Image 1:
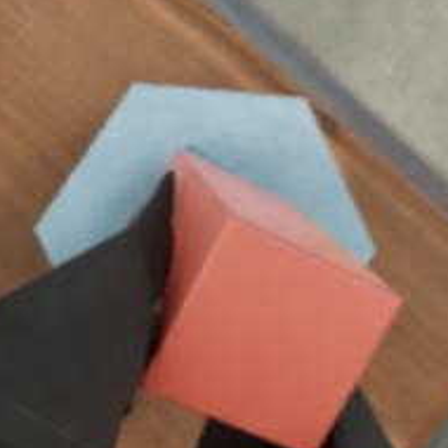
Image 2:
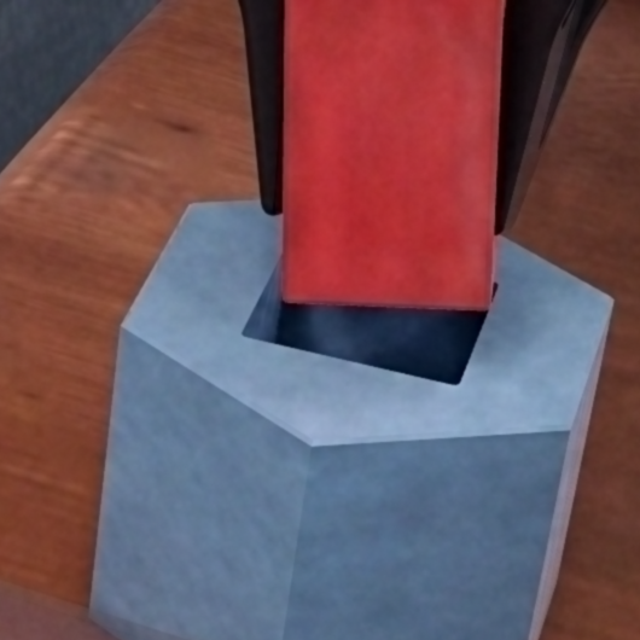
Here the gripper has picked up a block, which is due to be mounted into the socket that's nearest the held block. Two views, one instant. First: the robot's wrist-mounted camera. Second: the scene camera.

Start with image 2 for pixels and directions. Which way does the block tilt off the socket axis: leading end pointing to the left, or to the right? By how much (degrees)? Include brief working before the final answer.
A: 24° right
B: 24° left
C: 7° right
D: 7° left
Leading end at (392, 272)
30 mm back along its center line: (396, 70)
If it were straight, that would be at (422, 85)
The difference has a component of 27.4 px to the left
At about 7.28 px/mm, that's 27.4 / 7.28 = 3.8 mm
Its back end leans asin(3.8 / 30) = 7° that way, so its leading end points to the right
Answer: C
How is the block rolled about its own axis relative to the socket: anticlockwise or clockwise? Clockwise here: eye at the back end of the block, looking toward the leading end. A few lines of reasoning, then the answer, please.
Across its leading end, its midline runs from (290, 268) to (494, 276)
Matched to the socket, that would run from (292, 263) to (492, 281)
So it's rolled about 8° anticlockwise
Answer: Anticlockwise
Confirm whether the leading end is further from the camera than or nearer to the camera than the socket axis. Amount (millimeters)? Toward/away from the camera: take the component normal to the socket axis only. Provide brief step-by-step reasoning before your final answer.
Leading end at (392, 272), socket at (372, 308)
Gap along the axis ≈ 6.9 mm
Pushed straight in, it lands at (385, 313)
Its miss has a component of 2.8 px nearer to the camera
Scale that way ≈ 3.6 px/mm
Offset = 2.8 / 3.6 = 0.8 mm
Answer: Nearer, 0.8 mm
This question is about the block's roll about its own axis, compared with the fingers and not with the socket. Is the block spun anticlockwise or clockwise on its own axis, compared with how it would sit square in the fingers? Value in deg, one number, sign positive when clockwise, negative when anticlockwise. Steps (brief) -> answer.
Across its leading end, its midline runs from (290, 268) to (494, 276)
Square in the fingers, that would run from (292, 263) to (493, 281)
So it's rolled about 8° anticlockwise
Answer: -8
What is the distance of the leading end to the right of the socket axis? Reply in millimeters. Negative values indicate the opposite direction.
2.0
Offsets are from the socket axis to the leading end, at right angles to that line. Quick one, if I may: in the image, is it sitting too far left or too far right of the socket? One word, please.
right
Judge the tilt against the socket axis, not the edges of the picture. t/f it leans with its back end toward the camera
false
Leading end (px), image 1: (207, 235)
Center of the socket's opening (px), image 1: (210, 240)
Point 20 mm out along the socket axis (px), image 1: (222, 248)
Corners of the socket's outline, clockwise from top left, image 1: (189, 141), (308, 223), (231, 337), (110, 258)
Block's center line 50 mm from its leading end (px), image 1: (259, 318)
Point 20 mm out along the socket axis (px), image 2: (391, 187)
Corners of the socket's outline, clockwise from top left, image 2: (290, 236), (499, 282), (458, 386), (240, 335)
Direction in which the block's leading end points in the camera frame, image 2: [0.02, 0.91, 0.42]
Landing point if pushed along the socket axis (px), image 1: (204, 233)
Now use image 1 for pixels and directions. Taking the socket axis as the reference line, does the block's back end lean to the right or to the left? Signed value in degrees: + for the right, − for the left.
3
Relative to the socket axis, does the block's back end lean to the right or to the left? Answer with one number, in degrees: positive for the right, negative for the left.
3
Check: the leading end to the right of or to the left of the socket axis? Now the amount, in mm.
Left, 1.4 mm
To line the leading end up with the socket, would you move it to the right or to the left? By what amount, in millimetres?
Right, 1.4 mm
